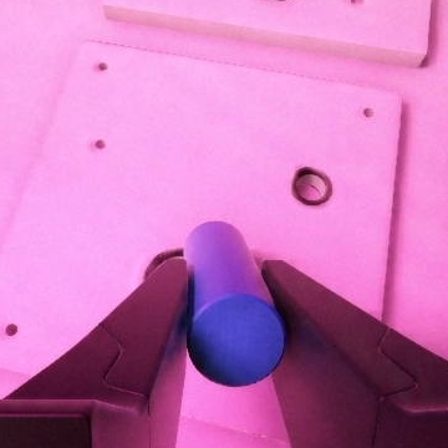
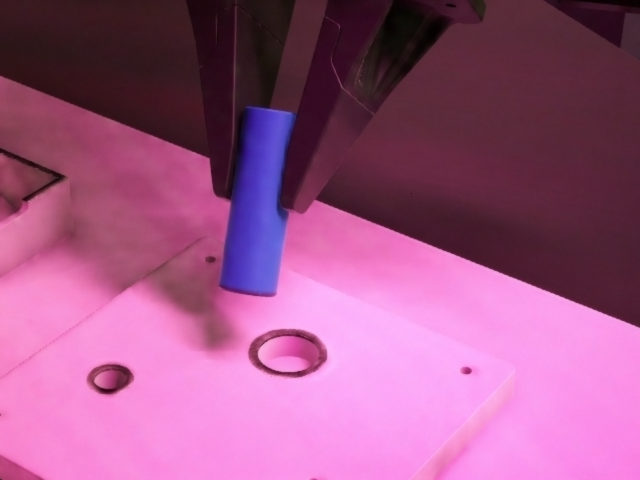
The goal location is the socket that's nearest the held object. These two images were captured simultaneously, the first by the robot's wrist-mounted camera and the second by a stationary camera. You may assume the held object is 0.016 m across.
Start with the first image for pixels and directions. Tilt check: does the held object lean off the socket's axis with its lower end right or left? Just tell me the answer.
left
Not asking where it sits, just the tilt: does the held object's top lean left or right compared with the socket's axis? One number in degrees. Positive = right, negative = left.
4
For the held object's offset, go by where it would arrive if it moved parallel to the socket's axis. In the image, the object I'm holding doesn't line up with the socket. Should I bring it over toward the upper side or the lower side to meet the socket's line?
lower
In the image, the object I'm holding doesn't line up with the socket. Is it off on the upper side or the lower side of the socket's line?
upper
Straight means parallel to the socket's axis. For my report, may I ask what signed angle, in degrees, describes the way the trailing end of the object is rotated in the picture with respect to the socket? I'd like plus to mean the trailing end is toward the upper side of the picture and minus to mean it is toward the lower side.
-31°
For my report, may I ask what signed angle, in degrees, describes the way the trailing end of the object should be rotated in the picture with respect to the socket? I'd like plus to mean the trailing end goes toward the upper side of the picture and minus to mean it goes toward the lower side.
+31°
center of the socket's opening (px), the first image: (180, 285)
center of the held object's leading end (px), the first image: (215, 251)
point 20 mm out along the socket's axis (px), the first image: (174, 270)
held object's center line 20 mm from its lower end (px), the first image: (221, 278)
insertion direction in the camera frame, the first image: [0.06, 0.38, 0.92]
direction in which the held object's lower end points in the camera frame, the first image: [-0.02, -0.15, 0.99]
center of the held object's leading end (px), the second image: (247, 292)
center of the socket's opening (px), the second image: (288, 352)
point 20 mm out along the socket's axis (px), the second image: (288, 294)
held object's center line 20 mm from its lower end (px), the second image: (258, 219)
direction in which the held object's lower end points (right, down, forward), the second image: [-0.15, 0.99, 0.06]
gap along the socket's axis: 20.8 mm
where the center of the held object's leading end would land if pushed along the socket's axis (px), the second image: (248, 352)
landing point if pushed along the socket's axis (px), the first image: (215, 269)
